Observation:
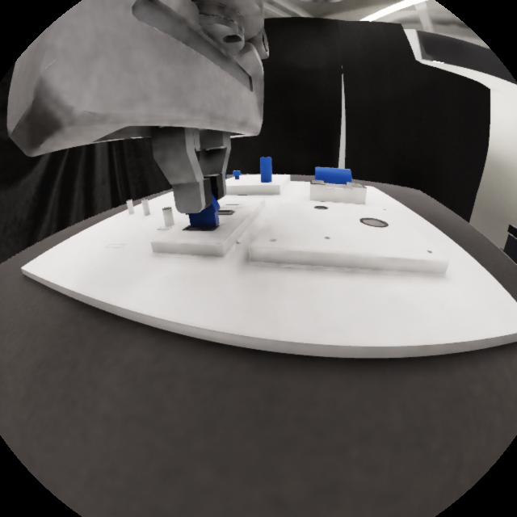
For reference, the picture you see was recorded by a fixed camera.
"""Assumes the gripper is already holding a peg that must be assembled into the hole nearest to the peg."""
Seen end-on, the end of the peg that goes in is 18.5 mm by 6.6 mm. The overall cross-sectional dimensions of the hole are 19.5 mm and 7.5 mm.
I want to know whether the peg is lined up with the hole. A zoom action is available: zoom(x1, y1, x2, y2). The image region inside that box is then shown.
zoom(160, 180, 260, 280)
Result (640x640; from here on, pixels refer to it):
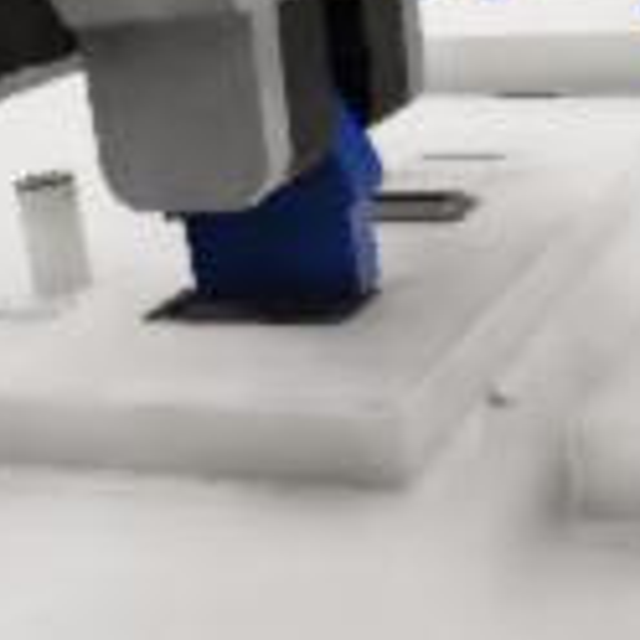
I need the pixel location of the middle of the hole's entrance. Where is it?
(258, 303)
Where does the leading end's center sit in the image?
(288, 290)
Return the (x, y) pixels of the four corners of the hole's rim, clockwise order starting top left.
(162, 315), (197, 291), (357, 292), (327, 317)
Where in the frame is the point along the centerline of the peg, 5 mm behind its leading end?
(281, 245)
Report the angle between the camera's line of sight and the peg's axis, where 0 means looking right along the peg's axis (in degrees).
73°
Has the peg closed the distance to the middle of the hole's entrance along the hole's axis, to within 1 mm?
yes
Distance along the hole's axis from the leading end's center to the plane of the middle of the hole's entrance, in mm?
1 mm
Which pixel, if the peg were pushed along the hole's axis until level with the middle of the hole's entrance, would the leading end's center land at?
(289, 298)
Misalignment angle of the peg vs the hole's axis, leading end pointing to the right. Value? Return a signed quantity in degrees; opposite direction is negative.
+2
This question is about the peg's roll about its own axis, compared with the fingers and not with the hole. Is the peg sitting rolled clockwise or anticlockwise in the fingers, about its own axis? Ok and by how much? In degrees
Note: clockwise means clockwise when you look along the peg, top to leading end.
anticlockwise, 5°
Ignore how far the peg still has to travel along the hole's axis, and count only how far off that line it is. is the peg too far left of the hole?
no
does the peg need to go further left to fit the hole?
yes
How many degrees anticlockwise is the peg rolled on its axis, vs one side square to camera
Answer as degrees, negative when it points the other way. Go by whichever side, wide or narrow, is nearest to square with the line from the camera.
-25
